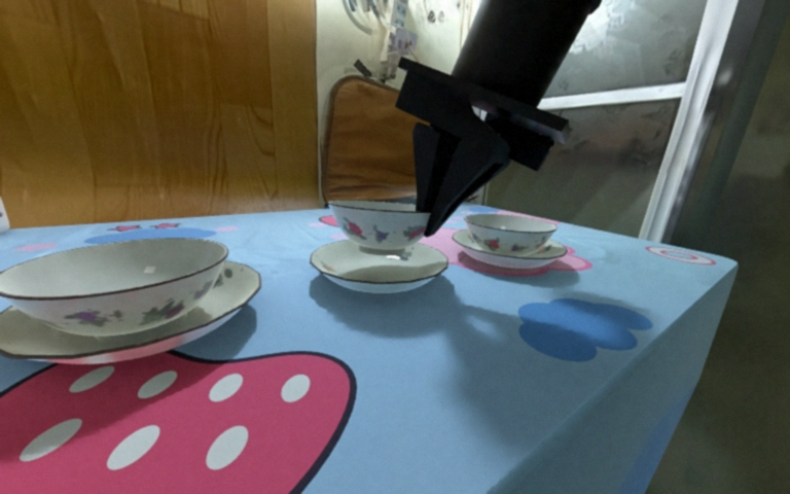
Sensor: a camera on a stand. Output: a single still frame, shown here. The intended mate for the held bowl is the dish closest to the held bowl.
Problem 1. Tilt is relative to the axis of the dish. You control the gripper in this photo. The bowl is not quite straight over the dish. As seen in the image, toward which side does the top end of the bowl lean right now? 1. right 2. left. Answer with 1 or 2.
1

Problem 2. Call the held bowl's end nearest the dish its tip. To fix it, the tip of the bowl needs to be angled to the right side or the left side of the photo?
It needs to be angled to the right side.

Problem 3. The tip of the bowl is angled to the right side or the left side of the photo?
It is angled to the left side.

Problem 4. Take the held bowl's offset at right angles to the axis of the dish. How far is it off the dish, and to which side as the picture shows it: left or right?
1.4 mm to the right

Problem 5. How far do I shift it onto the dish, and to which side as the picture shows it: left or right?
1.4 mm to the left

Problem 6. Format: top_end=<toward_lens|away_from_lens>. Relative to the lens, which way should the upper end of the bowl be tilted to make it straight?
top_end=toward_lens

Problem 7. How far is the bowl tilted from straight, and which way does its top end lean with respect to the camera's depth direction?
5 degrees, top end away from the camera

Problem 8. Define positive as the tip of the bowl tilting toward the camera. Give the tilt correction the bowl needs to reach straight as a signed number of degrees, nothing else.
-5
